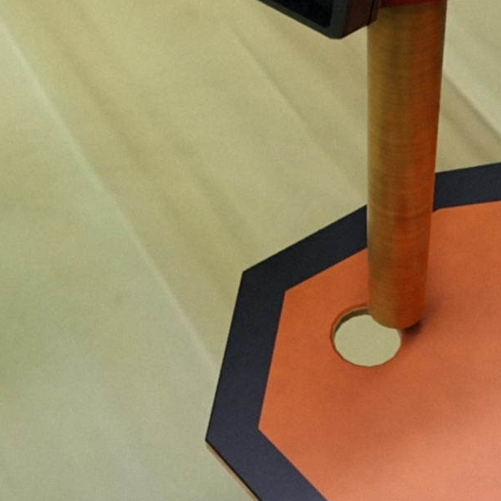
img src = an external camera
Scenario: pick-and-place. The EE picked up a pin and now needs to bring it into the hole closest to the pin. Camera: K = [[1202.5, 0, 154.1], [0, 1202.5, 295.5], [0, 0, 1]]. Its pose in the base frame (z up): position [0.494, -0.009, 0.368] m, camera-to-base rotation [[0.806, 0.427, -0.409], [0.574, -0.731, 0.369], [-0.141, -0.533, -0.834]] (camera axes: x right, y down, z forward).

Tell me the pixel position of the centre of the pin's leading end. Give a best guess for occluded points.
(395, 310)
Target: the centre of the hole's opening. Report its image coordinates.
(367, 334)
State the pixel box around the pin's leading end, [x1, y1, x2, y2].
[367, 286, 424, 334]
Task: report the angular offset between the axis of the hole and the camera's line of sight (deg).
30
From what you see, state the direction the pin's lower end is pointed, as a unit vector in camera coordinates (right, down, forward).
[0.15, 0.53, 0.83]
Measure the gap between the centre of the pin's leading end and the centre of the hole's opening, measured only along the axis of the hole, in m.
0.0024
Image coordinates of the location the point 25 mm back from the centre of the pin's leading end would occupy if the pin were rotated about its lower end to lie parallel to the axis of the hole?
(401, 205)
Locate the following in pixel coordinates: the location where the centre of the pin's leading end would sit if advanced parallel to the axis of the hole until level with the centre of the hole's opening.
(395, 318)
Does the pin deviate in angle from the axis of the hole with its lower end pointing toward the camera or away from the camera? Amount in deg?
0 degrees
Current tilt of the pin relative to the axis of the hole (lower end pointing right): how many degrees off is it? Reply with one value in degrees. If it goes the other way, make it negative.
0
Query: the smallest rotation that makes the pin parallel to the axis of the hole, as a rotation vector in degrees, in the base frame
[0, 0, 0]
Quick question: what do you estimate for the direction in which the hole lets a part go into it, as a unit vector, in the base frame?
[0.00, 0.00, -1.00]
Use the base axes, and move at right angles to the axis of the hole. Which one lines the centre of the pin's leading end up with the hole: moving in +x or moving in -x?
-x
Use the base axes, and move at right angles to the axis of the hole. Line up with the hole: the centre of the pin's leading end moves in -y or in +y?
-y
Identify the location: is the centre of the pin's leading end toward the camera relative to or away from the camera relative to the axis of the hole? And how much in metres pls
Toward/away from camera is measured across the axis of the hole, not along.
0.0028 m away
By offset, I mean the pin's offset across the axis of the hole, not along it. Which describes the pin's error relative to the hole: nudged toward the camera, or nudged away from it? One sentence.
It's nudged away from the camera.
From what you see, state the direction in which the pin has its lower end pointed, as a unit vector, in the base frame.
[0.01, 0.00, -1.00]
